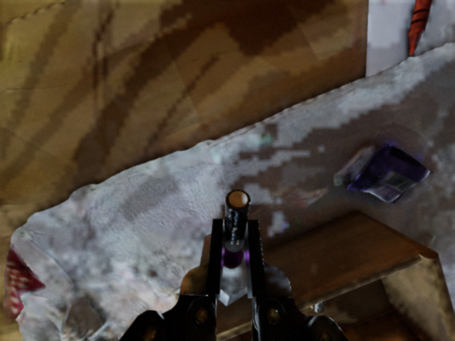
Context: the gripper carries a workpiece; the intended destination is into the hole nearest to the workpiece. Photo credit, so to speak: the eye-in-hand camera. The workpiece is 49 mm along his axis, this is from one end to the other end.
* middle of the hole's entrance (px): (231, 254)
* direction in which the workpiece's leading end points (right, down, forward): [-0.05, 0.75, 0.66]
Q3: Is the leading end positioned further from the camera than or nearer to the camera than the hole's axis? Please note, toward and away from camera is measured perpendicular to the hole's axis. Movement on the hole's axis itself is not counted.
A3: further
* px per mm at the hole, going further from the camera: 1.3
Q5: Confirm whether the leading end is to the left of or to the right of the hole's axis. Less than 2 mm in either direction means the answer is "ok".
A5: ok
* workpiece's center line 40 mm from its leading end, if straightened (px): (240, 209)
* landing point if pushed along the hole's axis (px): (231, 252)
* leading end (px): (233, 242)
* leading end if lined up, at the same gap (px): (233, 245)
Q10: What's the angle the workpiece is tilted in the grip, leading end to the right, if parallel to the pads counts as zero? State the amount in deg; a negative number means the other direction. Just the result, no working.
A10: -1.7
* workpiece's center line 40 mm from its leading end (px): (239, 210)
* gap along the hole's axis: 16.5 mm
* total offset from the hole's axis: 1.8 mm
